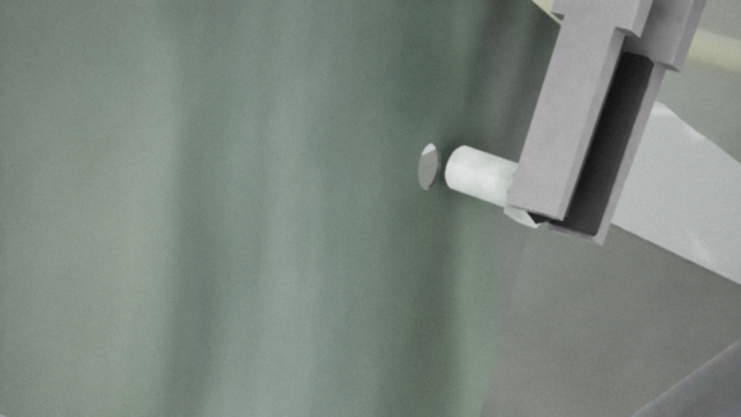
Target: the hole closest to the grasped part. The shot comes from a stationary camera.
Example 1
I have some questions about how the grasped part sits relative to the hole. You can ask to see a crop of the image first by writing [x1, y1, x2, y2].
[400, 100, 540, 240]
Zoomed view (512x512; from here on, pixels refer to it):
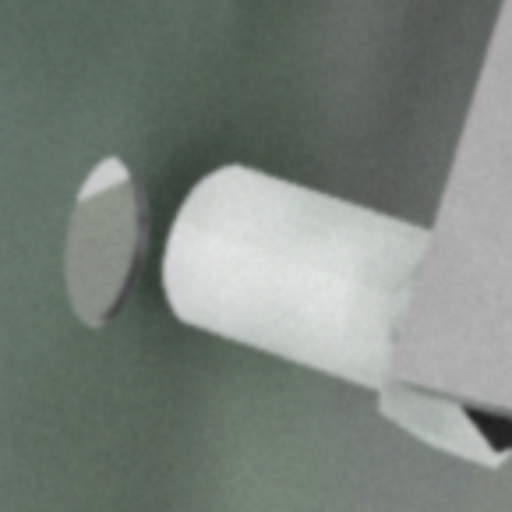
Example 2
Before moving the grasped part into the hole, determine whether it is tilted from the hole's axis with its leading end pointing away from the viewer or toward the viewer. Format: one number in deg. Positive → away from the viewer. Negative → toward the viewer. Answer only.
2
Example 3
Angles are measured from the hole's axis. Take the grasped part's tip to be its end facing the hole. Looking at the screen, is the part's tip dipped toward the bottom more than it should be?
No
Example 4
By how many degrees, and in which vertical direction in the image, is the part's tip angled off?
9° up
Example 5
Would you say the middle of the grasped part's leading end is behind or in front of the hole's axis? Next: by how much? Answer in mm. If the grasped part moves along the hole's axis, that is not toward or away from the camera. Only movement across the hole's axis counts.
6.7 mm behind
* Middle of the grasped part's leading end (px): [205, 241]
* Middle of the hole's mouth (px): [106, 241]
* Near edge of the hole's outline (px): [66, 235]
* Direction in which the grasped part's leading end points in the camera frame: [-0.81, -0.30, 0.50]
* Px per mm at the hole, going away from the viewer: 7.1
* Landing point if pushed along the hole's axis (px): [155, 233]
